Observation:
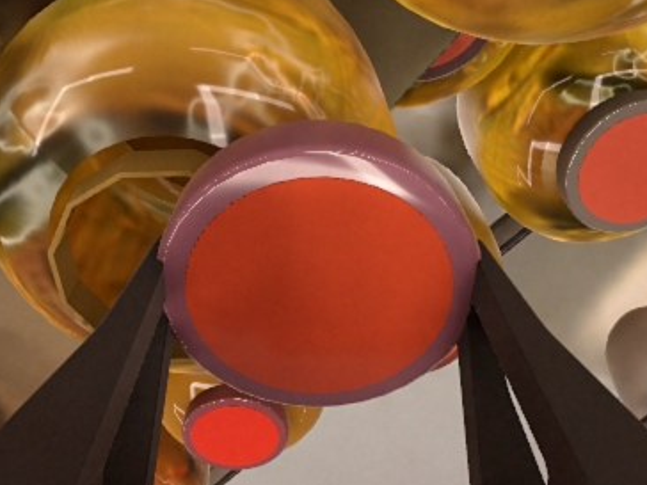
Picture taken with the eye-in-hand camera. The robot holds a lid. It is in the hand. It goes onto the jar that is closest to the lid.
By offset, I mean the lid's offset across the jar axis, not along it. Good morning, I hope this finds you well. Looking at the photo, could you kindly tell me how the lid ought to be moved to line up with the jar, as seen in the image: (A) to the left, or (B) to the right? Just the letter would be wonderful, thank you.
A
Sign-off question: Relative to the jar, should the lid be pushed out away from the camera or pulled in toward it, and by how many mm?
Out away from the camera, 15.8 mm
